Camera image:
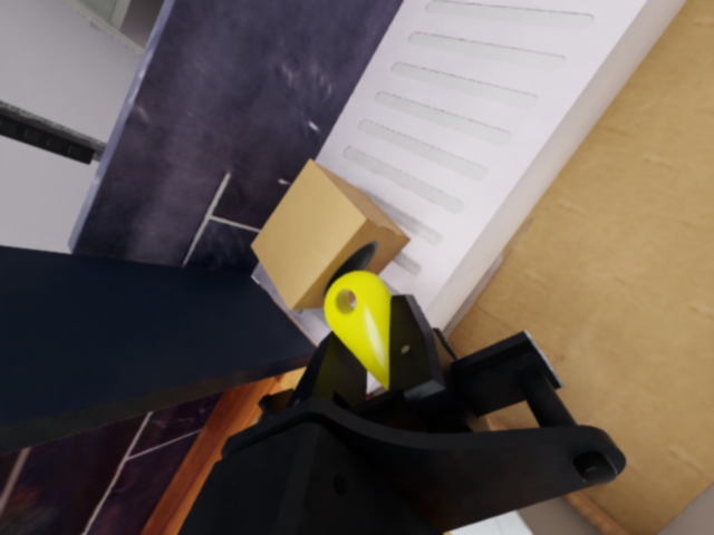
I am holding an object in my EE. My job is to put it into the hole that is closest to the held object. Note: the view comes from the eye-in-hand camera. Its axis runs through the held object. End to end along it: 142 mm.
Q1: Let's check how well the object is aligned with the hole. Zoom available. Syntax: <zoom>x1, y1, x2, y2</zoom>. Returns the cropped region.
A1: <zoom>220, 200, 400, 380</zoom>
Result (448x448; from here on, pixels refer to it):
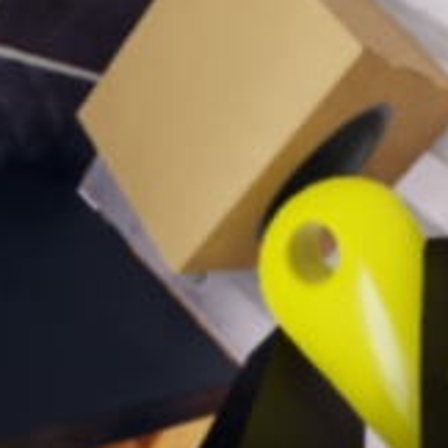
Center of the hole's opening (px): [322, 177]
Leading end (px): [297, 196]
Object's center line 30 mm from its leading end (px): [388, 341]
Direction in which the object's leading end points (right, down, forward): [-0.53, -0.81, 0.26]
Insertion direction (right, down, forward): [-0.57, -0.70, 0.43]
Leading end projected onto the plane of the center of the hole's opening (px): [286, 182]
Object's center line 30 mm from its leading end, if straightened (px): [397, 330]
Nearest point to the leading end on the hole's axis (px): [333, 190]

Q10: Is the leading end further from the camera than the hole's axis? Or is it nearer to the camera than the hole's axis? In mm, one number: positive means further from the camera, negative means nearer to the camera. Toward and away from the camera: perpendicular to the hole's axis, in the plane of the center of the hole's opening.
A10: -7.6

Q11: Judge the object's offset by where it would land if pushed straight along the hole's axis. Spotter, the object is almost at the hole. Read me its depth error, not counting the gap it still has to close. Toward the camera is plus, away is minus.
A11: +7.6 mm

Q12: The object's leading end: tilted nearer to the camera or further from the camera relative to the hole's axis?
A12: Nearer

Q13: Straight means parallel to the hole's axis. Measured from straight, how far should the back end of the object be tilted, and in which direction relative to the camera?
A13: 10°, toward the camera

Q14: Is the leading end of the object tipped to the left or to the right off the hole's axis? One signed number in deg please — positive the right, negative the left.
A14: 5
